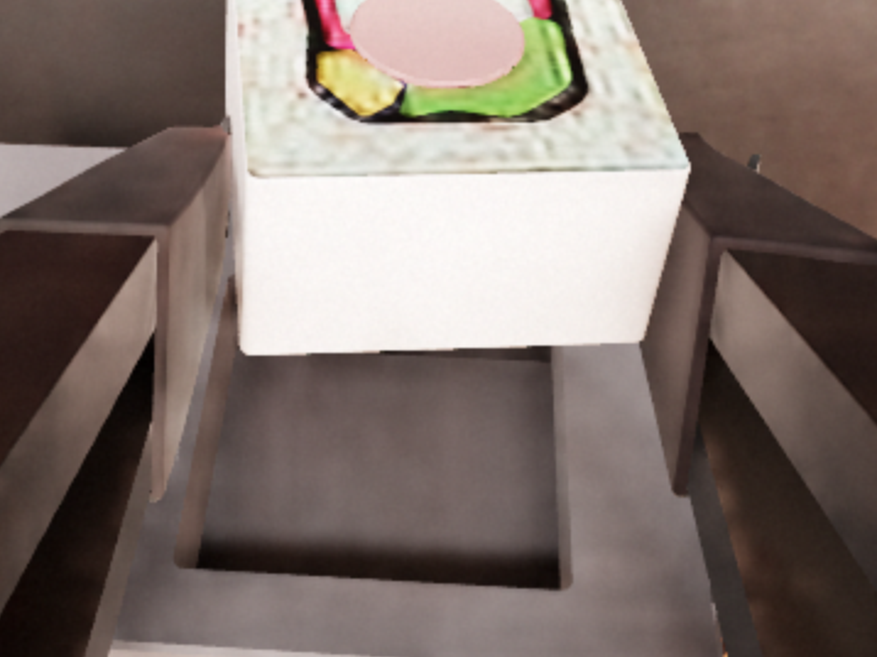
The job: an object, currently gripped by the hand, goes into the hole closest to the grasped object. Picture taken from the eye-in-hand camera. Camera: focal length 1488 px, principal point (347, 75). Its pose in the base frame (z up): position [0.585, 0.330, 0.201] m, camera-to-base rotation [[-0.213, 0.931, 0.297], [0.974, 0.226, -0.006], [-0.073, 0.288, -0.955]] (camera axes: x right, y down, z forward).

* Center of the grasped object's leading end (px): (417, 209)
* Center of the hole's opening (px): (382, 415)
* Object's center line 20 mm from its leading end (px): (438, 48)
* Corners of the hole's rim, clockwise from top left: (228, 272), (559, 287), (573, 591), (171, 567)
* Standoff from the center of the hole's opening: 25.9 mm
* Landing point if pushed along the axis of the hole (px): (414, 382)
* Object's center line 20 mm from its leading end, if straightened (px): (419, 48)

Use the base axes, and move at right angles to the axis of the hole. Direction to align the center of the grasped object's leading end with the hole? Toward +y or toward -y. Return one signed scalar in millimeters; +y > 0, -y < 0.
-2.9

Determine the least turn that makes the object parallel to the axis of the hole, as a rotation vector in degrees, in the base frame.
[2, 1, 4]

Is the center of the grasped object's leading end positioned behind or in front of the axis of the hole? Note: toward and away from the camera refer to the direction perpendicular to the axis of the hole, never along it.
Behind

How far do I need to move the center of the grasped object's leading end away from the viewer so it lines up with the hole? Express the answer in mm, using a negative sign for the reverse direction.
-4.6

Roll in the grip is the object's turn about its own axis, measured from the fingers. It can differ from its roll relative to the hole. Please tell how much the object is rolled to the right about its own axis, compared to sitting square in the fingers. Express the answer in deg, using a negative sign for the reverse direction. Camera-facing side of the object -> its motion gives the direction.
9

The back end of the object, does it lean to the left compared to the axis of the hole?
No

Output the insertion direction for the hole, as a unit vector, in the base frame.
[0.91, 0.19, -0.37]

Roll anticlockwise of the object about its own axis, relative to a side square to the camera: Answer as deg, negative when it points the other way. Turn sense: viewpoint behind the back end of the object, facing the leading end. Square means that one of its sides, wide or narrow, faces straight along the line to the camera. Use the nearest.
13

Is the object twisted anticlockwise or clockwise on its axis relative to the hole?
Anticlockwise

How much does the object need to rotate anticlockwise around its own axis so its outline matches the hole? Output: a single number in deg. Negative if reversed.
-10

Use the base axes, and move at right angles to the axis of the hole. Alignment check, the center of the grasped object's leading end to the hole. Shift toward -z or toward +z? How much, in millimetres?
+z, 4.4 mm
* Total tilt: 5°
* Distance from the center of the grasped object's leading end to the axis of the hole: 5.7 mm
